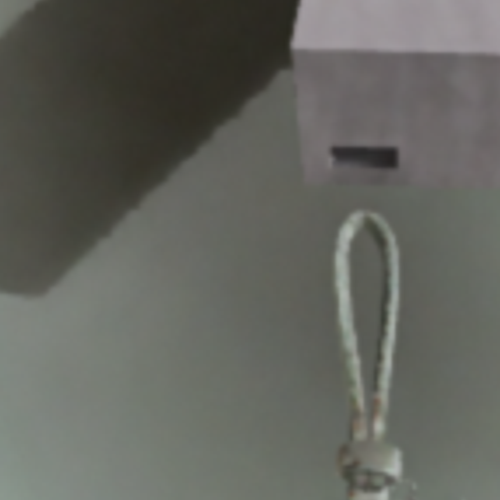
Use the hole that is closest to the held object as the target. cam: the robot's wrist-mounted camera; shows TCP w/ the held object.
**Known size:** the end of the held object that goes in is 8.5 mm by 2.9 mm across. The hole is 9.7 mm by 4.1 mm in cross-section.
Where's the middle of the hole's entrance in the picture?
(364, 157)
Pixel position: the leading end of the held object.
(365, 219)
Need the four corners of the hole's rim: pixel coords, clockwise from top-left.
(330, 146), (397, 148), (397, 168), (331, 166)
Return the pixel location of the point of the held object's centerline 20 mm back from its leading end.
(366, 329)
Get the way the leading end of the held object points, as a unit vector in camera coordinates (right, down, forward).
[-0.01, -0.72, 0.69]
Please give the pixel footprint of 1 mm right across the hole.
6.9
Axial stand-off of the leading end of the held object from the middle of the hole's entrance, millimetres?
7.4 mm
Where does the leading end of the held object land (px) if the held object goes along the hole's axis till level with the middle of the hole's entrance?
(368, 183)
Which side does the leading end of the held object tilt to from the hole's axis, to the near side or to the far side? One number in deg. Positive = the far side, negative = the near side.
0.3
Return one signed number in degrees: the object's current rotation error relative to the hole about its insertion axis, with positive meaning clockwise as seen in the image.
12.2
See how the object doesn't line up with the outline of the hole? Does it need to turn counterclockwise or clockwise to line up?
counterclockwise
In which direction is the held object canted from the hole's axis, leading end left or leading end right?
Left
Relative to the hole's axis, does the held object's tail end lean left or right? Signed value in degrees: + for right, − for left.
4.2
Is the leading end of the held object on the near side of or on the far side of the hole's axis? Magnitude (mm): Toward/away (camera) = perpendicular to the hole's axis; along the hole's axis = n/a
5.1 mm to the far side
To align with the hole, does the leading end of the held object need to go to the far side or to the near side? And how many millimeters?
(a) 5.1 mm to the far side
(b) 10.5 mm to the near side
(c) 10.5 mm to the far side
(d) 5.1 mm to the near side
d
